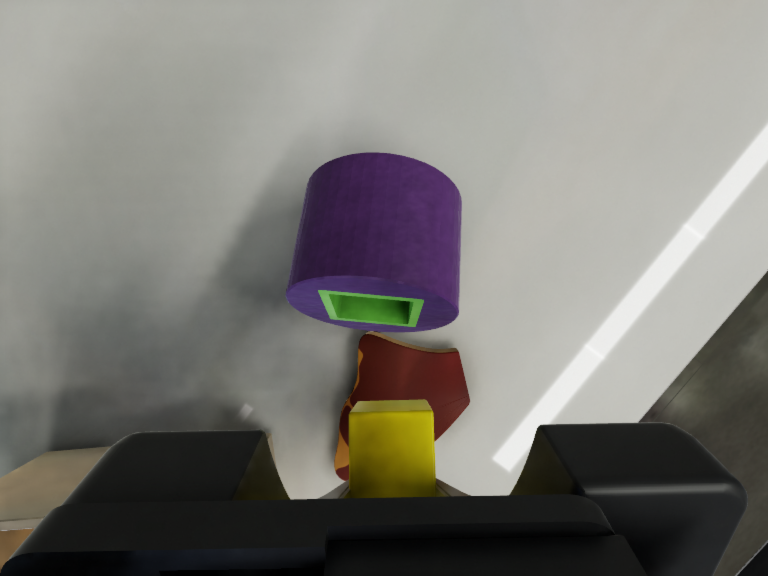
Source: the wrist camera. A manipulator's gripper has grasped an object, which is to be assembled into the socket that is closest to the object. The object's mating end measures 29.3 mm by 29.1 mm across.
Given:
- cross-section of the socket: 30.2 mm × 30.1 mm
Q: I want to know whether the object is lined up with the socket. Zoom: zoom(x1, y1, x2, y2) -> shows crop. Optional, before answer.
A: zoom(230, 270, 500, 540)
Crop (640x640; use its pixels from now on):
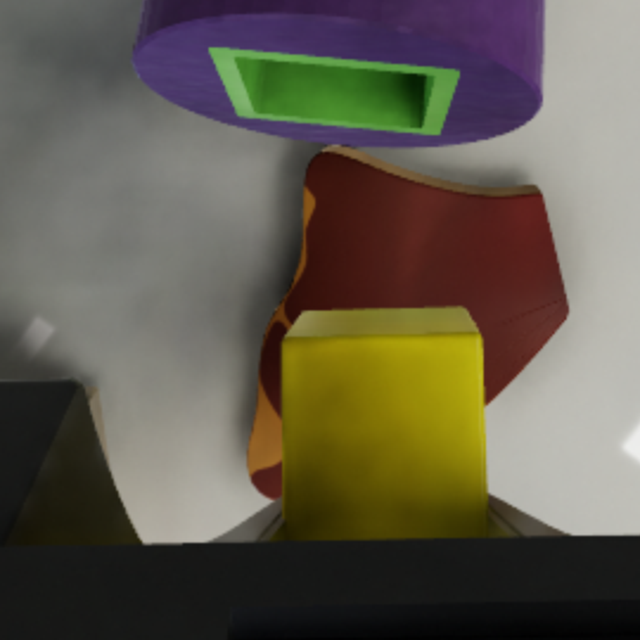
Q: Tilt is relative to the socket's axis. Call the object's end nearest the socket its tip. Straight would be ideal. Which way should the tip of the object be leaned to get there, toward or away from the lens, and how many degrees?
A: Away from the lens, 12°
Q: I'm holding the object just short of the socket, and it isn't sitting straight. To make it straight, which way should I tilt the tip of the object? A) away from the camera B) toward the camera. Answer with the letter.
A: A
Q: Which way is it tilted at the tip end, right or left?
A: left
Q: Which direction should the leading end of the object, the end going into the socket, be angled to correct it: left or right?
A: right
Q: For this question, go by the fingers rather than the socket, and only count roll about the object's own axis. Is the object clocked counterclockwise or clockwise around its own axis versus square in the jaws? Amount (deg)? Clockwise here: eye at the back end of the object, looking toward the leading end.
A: counterclockwise, 2°
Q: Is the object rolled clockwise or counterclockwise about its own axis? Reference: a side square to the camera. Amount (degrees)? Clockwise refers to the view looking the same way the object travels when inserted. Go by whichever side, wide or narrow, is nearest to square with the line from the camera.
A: counterclockwise, 1°
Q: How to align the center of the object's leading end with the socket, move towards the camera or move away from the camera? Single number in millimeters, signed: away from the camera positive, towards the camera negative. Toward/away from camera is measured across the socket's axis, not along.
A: -8.2
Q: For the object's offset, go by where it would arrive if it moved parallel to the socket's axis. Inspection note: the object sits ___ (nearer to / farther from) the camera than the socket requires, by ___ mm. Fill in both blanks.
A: Farther from, 8.2 mm
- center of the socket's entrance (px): [336, 96]
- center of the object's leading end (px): [382, 320]
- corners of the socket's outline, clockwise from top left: [233, 56], [435, 75], [422, 128], [254, 113]
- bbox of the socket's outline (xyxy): [233, 56, 435, 128]
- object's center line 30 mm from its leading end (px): [388, 521]
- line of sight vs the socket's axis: 73°
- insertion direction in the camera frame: [0.09, -0.93, 0.35]
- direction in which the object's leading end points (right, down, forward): [-0.03, -0.99, 0.16]
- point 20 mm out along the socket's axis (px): [322, 217]
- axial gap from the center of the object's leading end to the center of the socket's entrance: 33.8 mm
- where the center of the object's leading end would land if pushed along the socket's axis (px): [399, 116]
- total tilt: 14°
